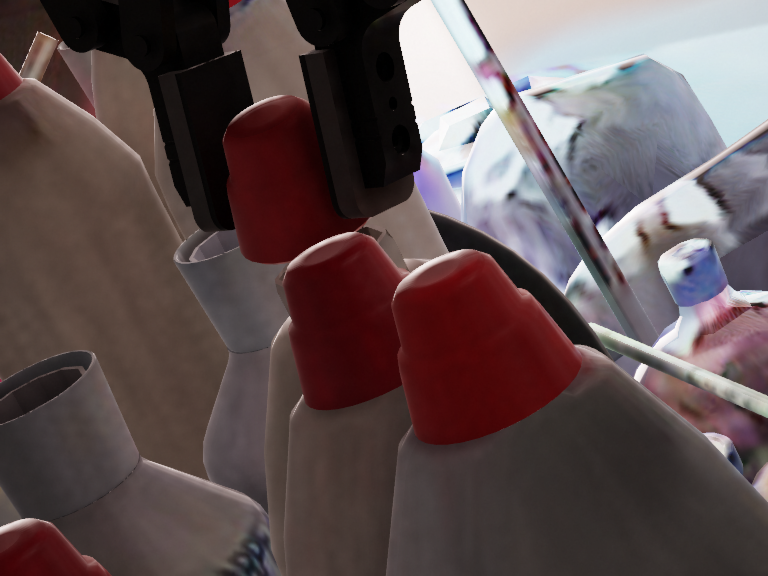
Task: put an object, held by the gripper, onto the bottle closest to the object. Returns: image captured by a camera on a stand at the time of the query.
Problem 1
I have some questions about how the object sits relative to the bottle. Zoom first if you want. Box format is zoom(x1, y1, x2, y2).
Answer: zoom(170, 90, 460, 380)
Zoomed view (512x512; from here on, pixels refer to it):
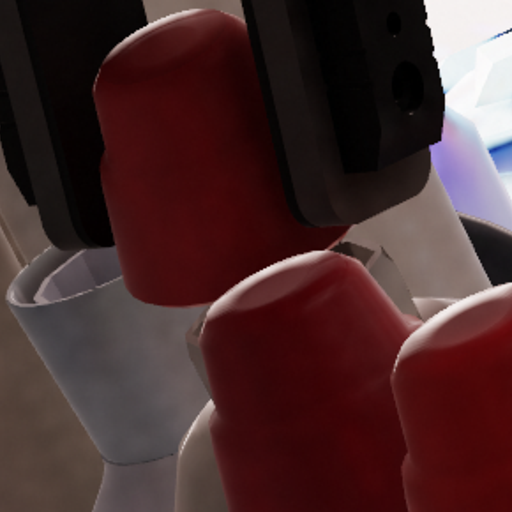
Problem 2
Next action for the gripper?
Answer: Swing the object's tail end 9.0° farther from the camera, pivoting on its bottom. Then push it straight on.
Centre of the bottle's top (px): (284, 292)
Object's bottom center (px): (252, 232)
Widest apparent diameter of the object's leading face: 275 px
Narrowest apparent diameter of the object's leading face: 116 px
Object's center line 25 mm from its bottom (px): (173, 67)
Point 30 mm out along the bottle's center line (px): (181, 87)
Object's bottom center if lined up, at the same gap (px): (253, 231)
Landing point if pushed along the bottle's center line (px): (283, 293)
